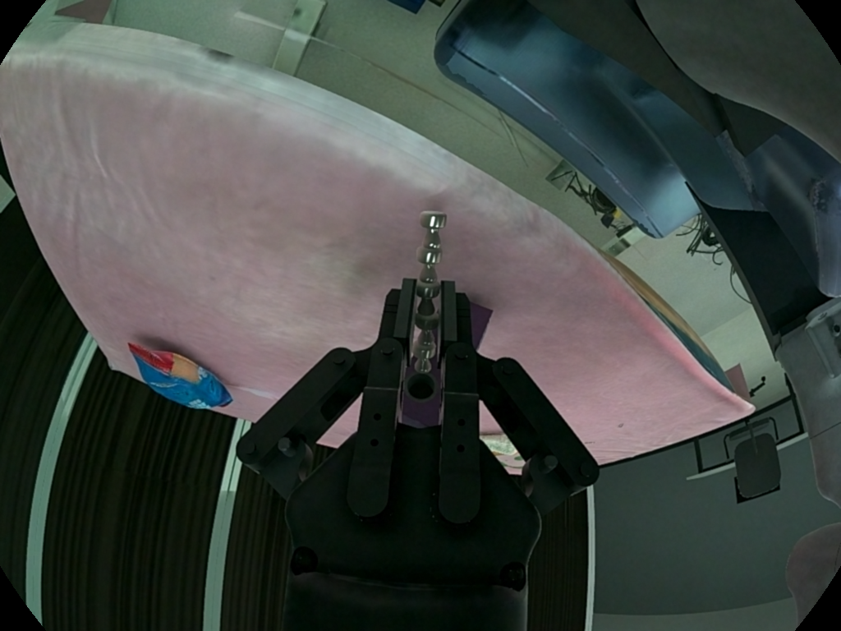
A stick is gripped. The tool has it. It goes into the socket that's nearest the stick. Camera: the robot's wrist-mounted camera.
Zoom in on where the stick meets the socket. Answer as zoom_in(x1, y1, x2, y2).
zoom_in(360, 260, 520, 420)
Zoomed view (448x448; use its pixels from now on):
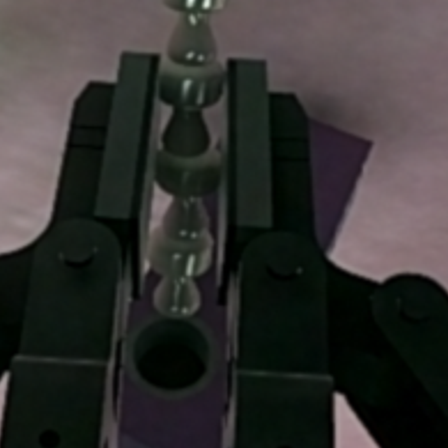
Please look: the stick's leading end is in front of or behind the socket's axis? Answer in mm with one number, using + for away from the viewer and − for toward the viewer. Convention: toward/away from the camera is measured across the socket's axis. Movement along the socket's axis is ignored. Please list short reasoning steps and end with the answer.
Leading end at (176, 308), socket at (171, 353)
Gap along the axis ≈ 35.2 mm
Pushed straight in, it lands at (173, 373)
Its miss has a component of 20.1 px toward the viewer
Scale that way ≈ 4.11 px/mm
Offset = 20.1 / 4.11 = 4.9 mm
Final answer: -4.9
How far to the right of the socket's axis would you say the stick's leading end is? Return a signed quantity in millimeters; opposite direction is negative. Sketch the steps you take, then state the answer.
Leading end at (176, 308), socket at (171, 353)
Gap along the axis ≈ 35.2 mm
Pushed straight in, it lands at (173, 373)
Its miss has a component of 2.9 px to the right
Scale that way ≈ 4.45 px/mm
Offset = 2.9 / 4.45 = 0.7 mm
Final answer: 0.7
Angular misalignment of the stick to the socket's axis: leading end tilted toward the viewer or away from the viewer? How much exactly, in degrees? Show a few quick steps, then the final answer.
If it were straight, the stick would be seen about 25° from end-on
It's seen about 56° from end-on
Its tail end leans 56 - 25 = 31° away from the viewer, so its leading end points toward the viewer
Final answer: 31° toward
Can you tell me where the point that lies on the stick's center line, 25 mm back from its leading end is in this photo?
(182, 191)
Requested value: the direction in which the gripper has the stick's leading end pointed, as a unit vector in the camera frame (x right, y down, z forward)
[-0.04, 0.91, 0.42]
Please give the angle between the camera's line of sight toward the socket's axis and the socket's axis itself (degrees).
22
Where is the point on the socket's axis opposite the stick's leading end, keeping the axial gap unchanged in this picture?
(173, 285)
